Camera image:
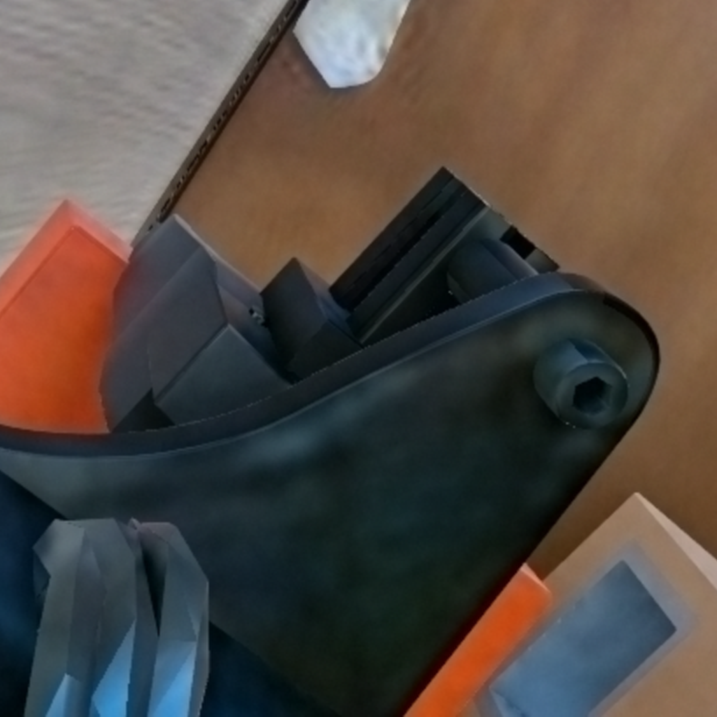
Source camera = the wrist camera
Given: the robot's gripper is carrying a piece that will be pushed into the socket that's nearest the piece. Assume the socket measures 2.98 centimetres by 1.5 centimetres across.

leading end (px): (469, 643)
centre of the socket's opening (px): (577, 659)
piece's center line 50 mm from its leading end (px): (213, 450)
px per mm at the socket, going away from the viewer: 5.7
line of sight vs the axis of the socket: 45.5°
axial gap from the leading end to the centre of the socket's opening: 17.5 mm
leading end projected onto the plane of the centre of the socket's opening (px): (552, 708)

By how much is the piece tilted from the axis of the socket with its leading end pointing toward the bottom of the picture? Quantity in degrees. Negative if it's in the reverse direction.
-1.2

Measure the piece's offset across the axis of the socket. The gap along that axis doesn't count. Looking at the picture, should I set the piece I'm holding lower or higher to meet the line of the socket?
higher

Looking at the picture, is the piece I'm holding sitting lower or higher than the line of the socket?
lower

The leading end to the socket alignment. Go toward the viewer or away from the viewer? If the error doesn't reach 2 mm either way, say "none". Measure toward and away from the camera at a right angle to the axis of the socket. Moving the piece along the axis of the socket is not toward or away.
none

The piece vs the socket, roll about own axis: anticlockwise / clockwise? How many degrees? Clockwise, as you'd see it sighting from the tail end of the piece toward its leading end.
anticlockwise, 6.5°

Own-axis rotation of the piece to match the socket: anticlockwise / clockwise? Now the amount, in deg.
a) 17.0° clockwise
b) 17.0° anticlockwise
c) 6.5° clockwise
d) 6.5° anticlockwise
c

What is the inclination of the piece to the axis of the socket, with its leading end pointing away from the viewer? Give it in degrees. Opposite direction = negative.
0.3
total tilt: 1.3°
